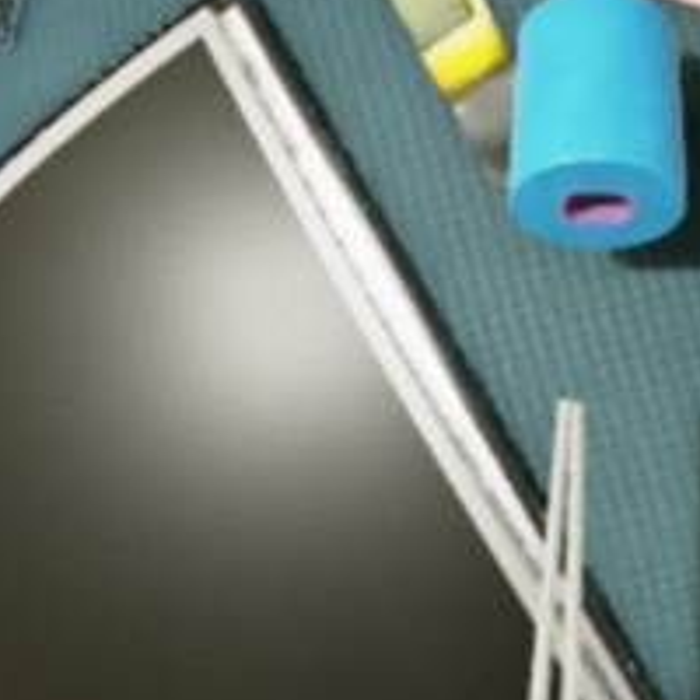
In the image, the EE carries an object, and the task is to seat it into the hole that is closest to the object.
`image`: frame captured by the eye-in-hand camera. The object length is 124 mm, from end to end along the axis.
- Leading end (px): [571, 401]
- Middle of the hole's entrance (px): [597, 208]
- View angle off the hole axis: 59°

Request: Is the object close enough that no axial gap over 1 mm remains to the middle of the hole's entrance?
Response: No
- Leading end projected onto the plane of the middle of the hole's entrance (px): [575, 196]

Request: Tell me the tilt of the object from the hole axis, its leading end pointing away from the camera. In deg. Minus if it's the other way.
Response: -7

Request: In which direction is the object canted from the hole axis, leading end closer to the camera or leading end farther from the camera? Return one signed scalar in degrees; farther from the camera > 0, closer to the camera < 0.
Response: -7

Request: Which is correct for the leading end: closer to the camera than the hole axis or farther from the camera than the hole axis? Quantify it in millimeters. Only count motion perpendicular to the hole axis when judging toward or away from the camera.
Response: Closer, 3.5 mm

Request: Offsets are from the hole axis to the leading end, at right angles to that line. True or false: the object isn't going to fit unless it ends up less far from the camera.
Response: False
